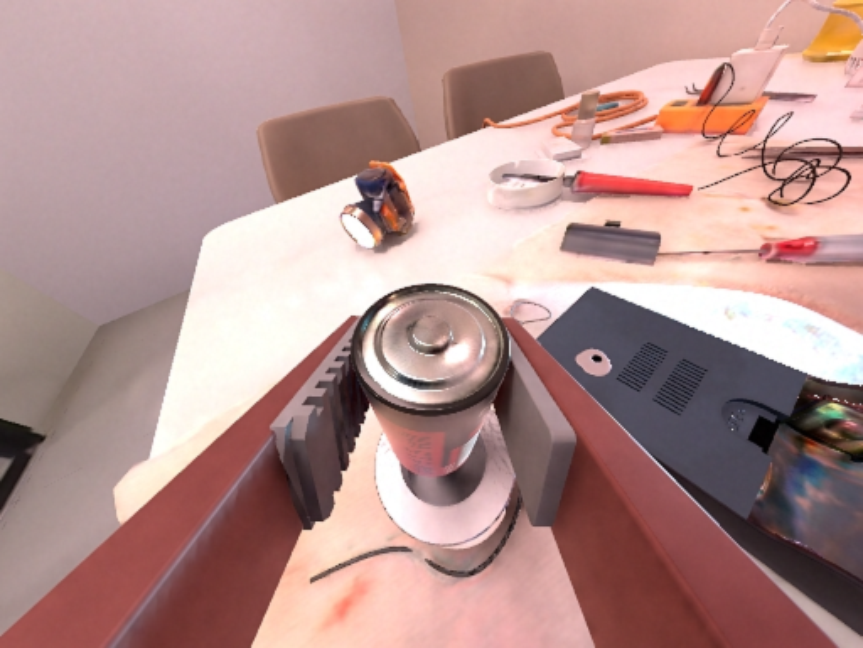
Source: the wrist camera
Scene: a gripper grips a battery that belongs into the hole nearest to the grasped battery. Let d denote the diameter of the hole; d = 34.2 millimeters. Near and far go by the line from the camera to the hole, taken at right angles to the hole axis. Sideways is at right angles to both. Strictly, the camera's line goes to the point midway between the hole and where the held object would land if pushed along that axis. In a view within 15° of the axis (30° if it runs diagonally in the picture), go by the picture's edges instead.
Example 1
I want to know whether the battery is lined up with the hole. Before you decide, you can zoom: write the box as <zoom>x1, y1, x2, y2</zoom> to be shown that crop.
<zoom>280, 270, 560, 550</zoom>
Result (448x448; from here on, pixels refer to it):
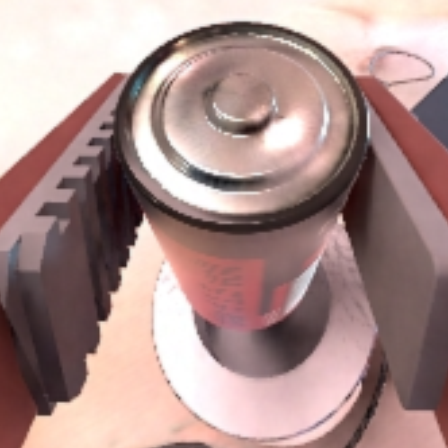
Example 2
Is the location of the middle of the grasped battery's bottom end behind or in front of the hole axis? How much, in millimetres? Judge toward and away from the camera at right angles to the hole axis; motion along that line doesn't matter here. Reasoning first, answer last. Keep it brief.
Lower end at (243, 253), hole at (259, 293)
Gap along the axis ≈ 13.2 mm
Pushed straight in, it lands at (252, 272)
Its miss has a component of 22.2 px away from the viewer
Scale that way ≈ 4.14 px/mm
Offset = 22.2 / 4.14 = 5.4 mm
Final answer: Behind, 5.4 mm
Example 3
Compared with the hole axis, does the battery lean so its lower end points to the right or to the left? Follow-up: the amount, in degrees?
Left, 7°
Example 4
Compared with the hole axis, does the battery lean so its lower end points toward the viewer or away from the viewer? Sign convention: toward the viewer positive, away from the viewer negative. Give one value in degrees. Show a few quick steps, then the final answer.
Lower end at (243, 253)
50 mm back along its center line: (241, 136)
If it were straight, that would be at (184, 125)
The difference has a component of 32.0 px toward the viewer
At about 5.61 px/mm, that's 32.0 / 5.61 = 5.7 mm
Its top leans asin(5.7 / 50) = 7° that way, so its lower end points away from the viewer
Final answer: -7
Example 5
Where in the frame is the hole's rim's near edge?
(294, 368)
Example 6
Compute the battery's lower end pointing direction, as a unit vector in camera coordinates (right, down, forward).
[0.01, 0.63, 0.77]
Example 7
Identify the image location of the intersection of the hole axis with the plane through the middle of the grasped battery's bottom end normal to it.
(251, 276)
